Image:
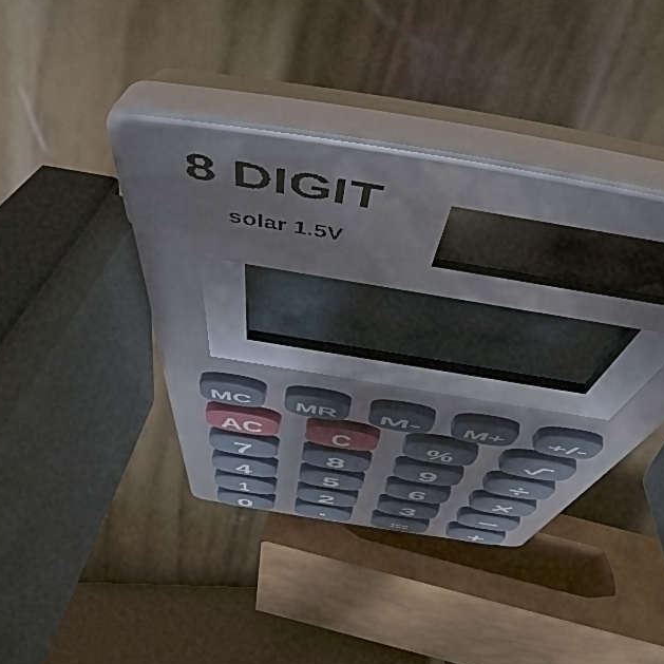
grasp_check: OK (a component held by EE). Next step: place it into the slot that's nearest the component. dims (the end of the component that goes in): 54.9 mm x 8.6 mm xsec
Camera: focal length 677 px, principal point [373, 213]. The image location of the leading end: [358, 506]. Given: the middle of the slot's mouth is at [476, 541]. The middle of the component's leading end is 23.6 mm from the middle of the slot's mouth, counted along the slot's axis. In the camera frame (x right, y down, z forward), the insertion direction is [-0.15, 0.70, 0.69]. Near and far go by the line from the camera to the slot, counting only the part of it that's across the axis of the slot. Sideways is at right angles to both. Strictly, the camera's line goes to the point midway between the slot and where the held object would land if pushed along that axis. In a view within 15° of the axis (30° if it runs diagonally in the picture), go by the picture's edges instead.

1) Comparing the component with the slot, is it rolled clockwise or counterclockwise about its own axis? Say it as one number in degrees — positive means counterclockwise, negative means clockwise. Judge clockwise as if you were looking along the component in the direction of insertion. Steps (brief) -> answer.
Across its leading end, its midline runs from [204, 482] to [509, 529]
Matched to the slot, that would run from [209, 467] to [509, 546]
So it's rolled about 6° counterclockwise
Final answer: 6
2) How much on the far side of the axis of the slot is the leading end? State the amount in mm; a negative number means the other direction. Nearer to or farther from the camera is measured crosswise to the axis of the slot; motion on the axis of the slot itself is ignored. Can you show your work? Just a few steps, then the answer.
Leading end at [358, 506], slot at [476, 541]
Gap along the axis ≈ 23.6 mm
Pushed straight in, it lands at [342, 555]
Its miss has a component of 85.5 px towards the camera
Scale that way ≈ 5.06 px/mm
Offset = 85.5 / 5.06 = 16.9 mm
Final answer: -16.9
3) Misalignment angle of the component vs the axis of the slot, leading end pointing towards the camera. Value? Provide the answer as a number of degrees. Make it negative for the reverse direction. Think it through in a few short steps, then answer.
Leading end at [358, 506]
50 mm back along its center line: [409, 372]
If it were straight, that would be at [413, 334]
The difference has a component of 33.6 px towards the camera
At about 7.22 px/mm, that's 33.6 / 7.22 = 4.7 mm
Its tail end leans asin(4.7 / 50) = 5° that way, so its leading end points away from the camera
Final answer: -5
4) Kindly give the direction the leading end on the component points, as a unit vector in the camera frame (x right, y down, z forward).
[-0.13, 0.63, 0.76]
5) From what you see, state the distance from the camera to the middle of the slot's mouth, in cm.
15.3 cm
